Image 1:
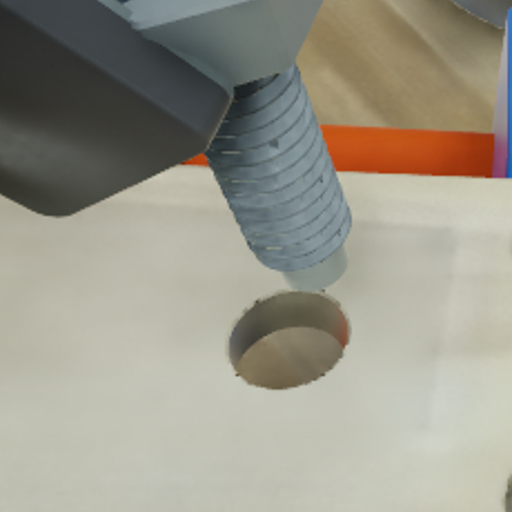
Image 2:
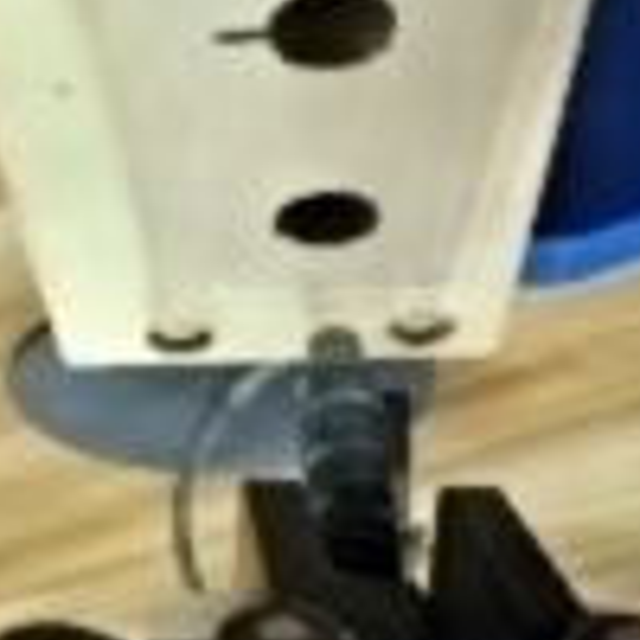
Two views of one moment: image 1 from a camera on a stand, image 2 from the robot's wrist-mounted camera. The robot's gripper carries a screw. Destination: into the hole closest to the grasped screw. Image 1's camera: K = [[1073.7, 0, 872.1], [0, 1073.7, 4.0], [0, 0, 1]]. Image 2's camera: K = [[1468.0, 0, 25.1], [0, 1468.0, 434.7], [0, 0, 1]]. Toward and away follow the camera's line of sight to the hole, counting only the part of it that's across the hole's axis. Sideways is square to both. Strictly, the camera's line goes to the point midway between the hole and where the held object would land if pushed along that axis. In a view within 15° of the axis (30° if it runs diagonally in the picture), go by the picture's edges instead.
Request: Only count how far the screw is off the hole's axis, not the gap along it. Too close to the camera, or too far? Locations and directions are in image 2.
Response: Too far.

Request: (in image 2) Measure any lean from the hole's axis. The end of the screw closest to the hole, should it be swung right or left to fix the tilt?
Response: It should be swung right.

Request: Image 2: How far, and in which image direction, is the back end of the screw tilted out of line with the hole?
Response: 2.9° to the right

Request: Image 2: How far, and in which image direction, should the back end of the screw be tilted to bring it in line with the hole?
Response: 2.9° to the left

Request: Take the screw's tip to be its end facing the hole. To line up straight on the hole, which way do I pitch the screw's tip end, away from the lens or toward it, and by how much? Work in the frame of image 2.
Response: Toward the lens, 12.1°

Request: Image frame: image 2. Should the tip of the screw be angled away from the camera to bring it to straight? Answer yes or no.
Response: no
